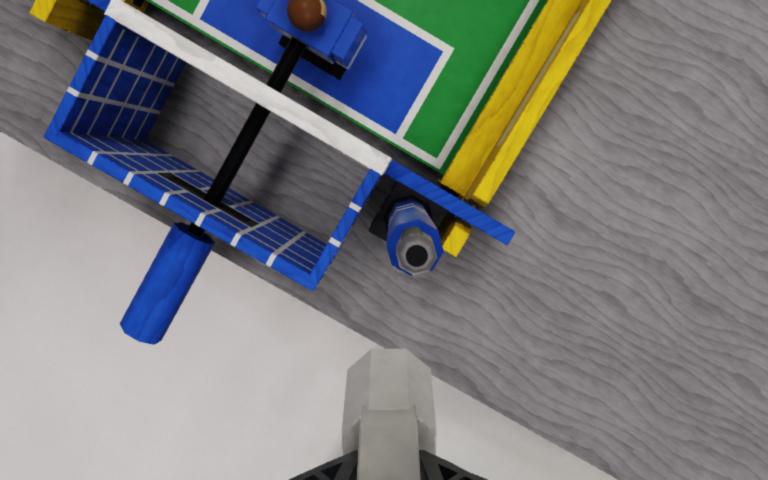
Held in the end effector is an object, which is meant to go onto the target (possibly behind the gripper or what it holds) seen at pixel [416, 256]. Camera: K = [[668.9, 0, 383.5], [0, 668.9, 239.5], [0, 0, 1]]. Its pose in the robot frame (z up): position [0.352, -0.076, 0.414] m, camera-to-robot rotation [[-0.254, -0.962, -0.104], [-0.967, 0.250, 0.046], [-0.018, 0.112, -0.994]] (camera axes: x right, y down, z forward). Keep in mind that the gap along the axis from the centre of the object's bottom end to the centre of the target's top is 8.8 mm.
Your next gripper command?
Tilt the object's rear end 19 deg up in the image, pivoting on its leading end. Move the object 5.5 mm right and 23.5 mm up in the image. Then slide it straight on.
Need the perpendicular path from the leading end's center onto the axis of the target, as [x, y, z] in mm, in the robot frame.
[21.4, -11.3, 0.0]
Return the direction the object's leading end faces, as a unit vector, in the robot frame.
[0.32, -0.07, -0.95]
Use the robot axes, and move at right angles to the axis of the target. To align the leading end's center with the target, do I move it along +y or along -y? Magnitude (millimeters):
-y, 11.3 mm
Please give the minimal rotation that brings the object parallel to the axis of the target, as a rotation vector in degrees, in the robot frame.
[4, 18, 0]
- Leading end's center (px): (389, 382)
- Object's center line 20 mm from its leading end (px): (389, 456)
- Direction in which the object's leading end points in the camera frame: [0.01, -0.43, 0.90]
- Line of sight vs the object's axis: 37 deg
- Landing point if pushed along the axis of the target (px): (389, 368)
